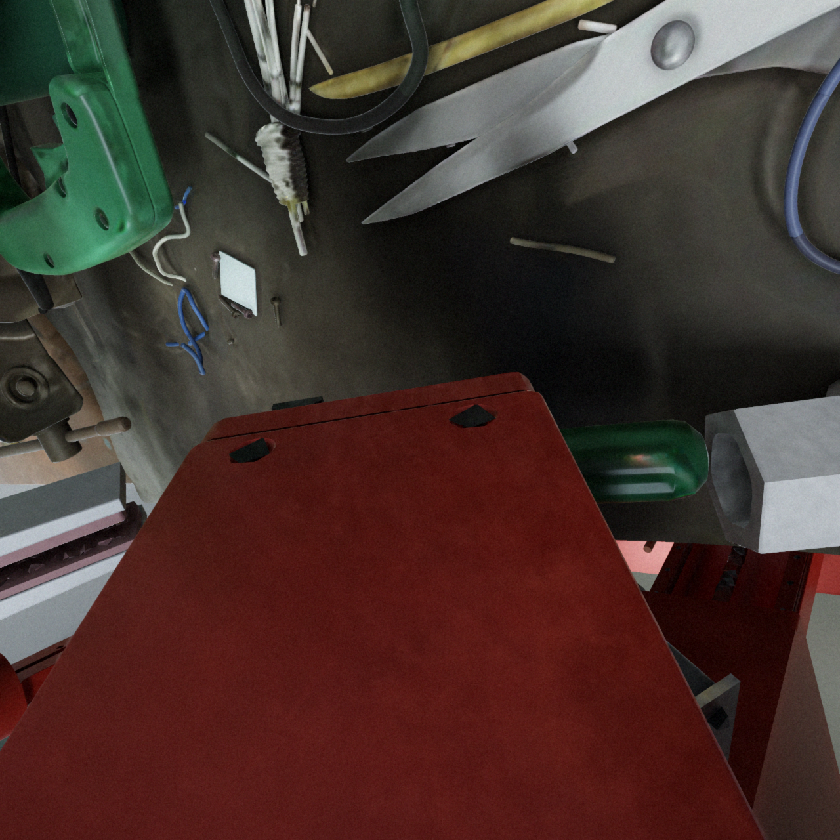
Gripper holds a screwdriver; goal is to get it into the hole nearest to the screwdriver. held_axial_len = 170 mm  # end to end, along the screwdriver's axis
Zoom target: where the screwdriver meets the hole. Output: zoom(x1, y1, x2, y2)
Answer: zoom(520, 350, 770, 600)
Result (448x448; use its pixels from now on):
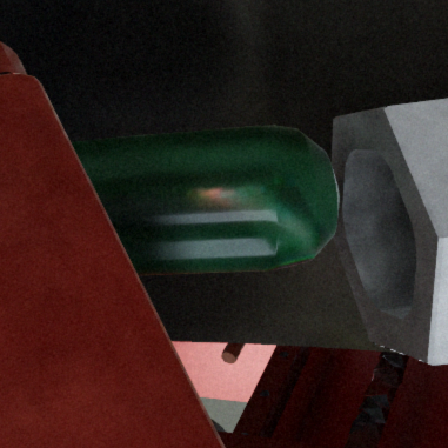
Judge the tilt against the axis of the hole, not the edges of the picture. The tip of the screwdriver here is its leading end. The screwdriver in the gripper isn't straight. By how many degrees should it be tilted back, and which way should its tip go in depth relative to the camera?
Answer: 5.1°, tip away from the camera
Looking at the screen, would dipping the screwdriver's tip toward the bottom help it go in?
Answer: No
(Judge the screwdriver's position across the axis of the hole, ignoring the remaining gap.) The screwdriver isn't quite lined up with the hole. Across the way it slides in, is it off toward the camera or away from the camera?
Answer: away
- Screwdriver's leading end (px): (334, 193)
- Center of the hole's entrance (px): (376, 231)
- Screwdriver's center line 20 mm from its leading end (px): (216, 199)
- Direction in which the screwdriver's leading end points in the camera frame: [0.97, -0.08, -0.23]
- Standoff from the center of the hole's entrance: 4 mm
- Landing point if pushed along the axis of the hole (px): (359, 190)
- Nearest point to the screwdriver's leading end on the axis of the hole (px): (350, 234)
